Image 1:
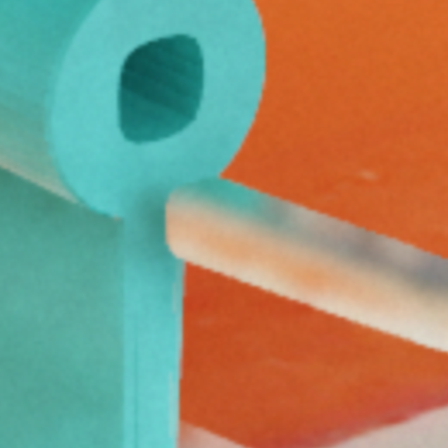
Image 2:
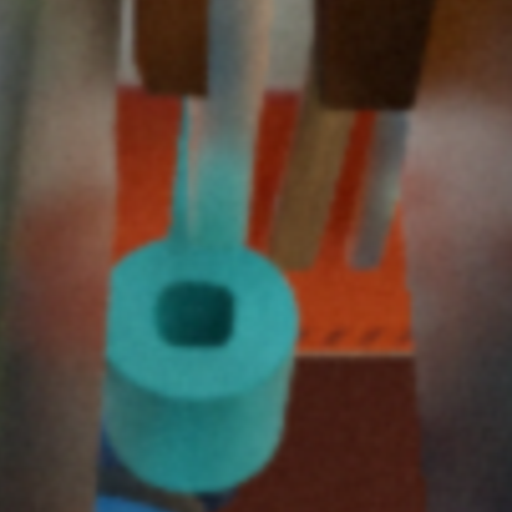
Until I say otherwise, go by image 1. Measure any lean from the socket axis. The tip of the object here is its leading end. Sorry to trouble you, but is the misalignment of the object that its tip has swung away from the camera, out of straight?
Yes
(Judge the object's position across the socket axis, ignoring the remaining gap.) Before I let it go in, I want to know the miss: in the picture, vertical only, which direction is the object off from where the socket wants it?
Down
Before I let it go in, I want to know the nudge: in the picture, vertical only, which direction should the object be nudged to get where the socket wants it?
Up
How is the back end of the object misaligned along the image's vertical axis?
Tilted up
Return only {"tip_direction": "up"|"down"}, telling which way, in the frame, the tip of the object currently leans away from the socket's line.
{"tip_direction": "down"}
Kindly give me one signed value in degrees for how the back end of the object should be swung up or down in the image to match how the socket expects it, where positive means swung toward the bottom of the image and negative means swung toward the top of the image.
+4°
